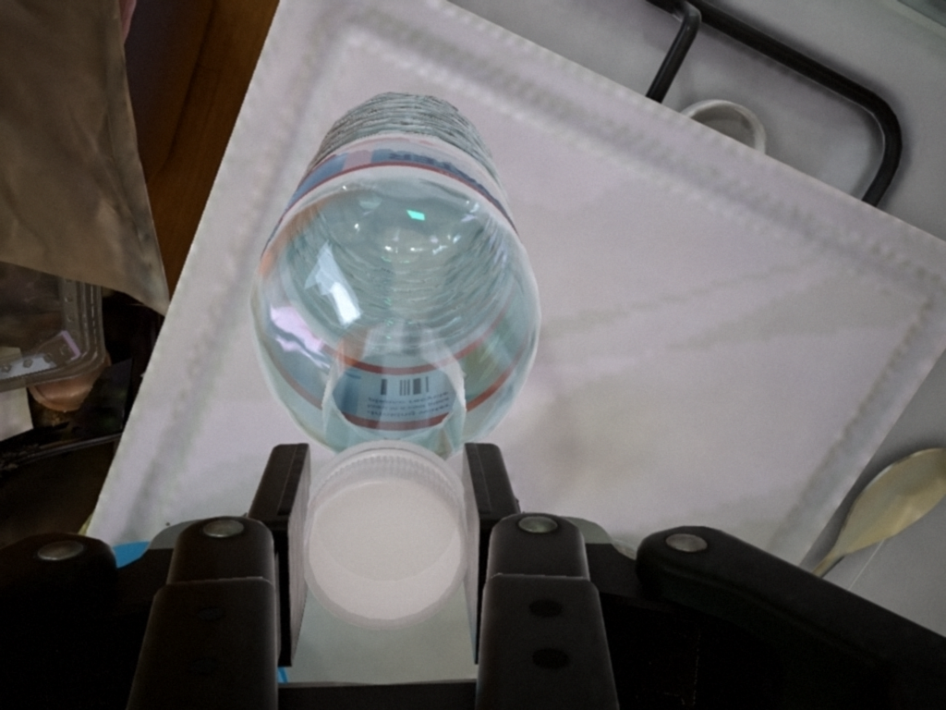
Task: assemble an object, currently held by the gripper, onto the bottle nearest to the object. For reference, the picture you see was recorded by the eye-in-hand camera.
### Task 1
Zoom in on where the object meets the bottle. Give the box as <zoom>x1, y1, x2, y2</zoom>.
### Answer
<zoom>130, 230, 610, 710</zoom>
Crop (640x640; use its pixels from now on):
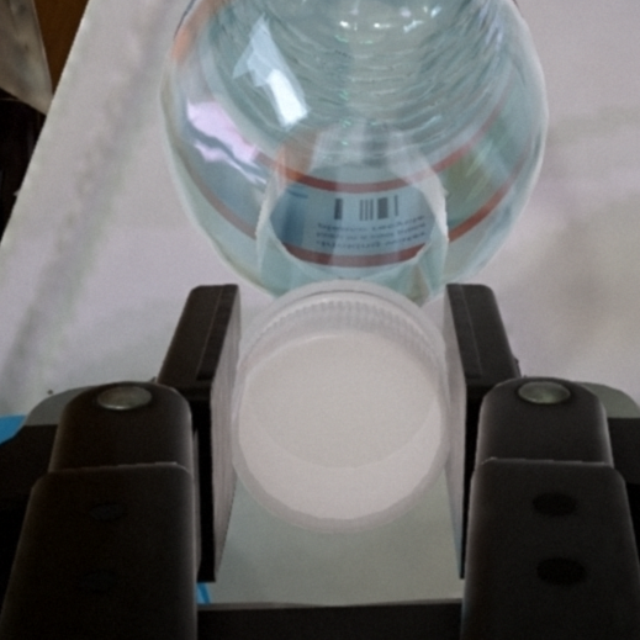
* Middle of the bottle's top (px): [352, 253]
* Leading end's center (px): [342, 383]
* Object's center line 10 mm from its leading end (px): [340, 417]
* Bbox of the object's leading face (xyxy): [231, 278, 452, 483]
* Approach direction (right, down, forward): [-0.06, -0.37, 0.93]
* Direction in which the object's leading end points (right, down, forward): [-0.07, -0.25, 0.97]
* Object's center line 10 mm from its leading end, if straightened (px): [340, 426]

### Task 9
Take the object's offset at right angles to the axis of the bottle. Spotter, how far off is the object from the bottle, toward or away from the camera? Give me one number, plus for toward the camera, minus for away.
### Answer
-16.1 mm

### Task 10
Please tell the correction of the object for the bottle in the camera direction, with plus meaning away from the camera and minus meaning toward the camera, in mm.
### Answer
-16.1 mm

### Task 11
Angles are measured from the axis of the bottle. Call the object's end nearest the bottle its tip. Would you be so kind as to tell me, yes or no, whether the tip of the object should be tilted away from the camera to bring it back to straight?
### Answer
No
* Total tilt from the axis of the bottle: 7.5°
